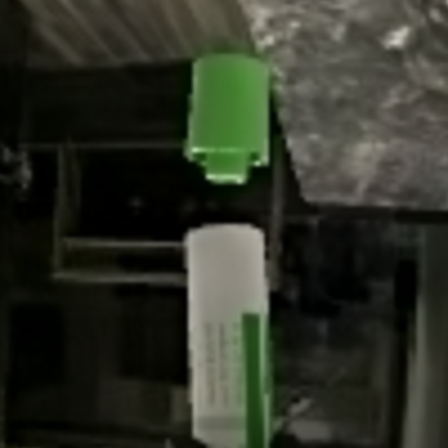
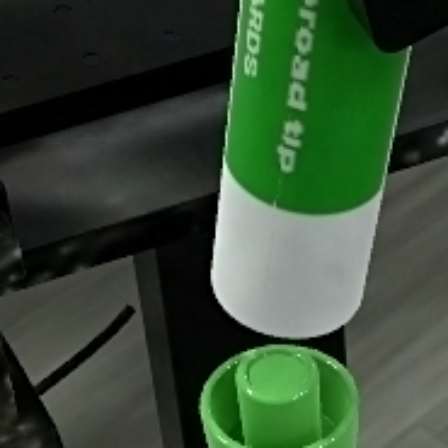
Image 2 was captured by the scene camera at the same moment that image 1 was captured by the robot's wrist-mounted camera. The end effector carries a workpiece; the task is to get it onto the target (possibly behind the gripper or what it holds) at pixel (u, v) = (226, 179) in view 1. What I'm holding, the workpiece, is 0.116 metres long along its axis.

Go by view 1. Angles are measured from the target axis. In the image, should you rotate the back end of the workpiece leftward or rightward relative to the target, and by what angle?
Leftward, 6°

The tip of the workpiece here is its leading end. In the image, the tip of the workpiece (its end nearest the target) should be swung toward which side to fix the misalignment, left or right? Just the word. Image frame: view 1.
right

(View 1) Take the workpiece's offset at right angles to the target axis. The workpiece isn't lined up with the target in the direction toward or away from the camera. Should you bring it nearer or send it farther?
Farther

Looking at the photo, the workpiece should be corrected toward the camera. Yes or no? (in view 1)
No

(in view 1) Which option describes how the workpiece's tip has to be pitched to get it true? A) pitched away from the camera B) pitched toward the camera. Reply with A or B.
B

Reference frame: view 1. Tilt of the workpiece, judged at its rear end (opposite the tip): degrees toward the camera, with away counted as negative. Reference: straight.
7°
